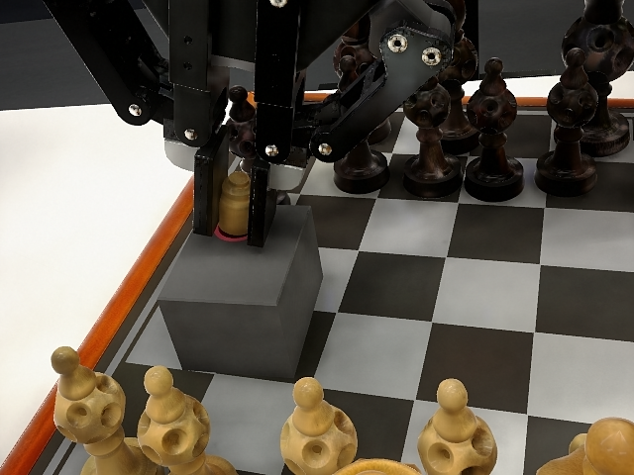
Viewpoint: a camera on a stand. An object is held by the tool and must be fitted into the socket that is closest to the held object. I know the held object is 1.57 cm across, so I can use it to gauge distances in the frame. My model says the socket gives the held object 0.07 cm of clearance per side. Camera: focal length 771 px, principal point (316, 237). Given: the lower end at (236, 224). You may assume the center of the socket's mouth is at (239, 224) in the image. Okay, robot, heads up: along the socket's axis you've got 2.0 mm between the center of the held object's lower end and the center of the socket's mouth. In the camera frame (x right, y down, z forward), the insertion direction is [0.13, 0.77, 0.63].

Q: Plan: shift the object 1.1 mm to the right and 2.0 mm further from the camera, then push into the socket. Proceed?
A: No. Tilt the object's rear end 13° to the left and 7° further from the camera, pivoting on its lower end. Then make that move, and guide it straight in.

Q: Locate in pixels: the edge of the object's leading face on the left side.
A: (218, 225)

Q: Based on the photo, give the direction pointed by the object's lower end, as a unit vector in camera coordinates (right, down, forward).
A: [-0.11, 0.73, 0.67]

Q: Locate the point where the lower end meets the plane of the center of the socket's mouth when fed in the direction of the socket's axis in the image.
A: (237, 228)
